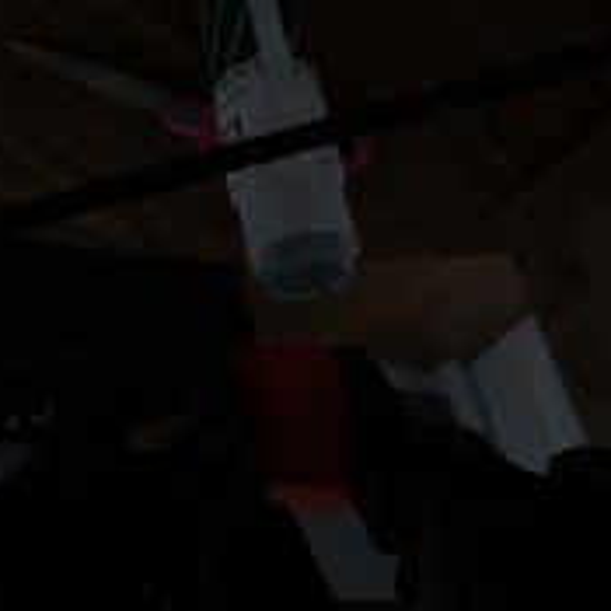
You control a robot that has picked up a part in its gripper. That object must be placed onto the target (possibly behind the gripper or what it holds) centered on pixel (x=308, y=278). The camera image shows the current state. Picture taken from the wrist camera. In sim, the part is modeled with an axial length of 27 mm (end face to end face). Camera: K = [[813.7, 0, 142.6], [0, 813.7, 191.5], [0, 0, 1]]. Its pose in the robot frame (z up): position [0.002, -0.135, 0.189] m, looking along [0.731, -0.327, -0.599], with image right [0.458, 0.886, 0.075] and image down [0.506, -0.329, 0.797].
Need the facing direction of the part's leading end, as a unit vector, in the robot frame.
[0.02, 0.07, -1.00]
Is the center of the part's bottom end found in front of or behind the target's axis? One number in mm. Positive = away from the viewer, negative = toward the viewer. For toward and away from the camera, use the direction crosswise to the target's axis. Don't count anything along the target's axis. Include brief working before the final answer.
Leading end at [275, 369], target at [308, 278]
Gap along the axis ≈ 18.2 mm
Pushed straight on, it lands at [261, 292]
Its miss has a component of 4.9 px away from the viewer
Scale that way ≈ 2.27 px/mm
Offset = 4.9 / 2.27 = 2.2 mm
Answer: 2.2
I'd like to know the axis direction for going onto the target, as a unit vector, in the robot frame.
[0.00, 0.00, -1.00]
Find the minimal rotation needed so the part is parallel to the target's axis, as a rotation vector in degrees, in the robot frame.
[-4, 1, 0]
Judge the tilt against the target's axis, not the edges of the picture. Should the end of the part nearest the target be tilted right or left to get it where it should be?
left
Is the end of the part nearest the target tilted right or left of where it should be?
right
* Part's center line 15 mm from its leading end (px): [283, 442]
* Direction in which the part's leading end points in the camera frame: [0.00, -0.81, 0.59]
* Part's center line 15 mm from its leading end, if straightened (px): [289, 441]
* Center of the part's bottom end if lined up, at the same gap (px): [326, 356]
